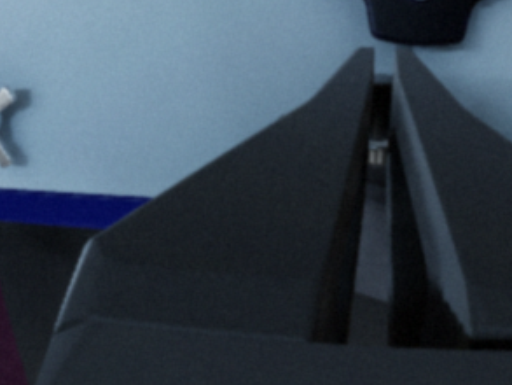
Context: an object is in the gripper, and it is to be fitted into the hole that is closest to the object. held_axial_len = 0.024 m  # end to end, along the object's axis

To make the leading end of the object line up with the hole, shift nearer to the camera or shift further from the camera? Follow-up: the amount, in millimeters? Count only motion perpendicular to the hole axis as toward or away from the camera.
3.9 mm further
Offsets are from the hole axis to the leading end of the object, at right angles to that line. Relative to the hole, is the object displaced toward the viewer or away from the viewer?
Toward the viewer
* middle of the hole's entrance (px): (406, 179)
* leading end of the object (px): (374, 186)
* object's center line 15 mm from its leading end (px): (379, 121)
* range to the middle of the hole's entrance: 13.0 cm
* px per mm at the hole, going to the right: 4.9
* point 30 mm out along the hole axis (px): (418, 46)
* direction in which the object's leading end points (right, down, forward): [-0.04, 0.82, 0.57]
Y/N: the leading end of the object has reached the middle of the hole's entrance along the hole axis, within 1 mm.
yes
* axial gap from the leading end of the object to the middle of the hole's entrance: 0.7 mm
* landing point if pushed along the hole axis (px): (374, 189)
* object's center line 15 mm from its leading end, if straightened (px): (378, 123)
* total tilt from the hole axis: 3°
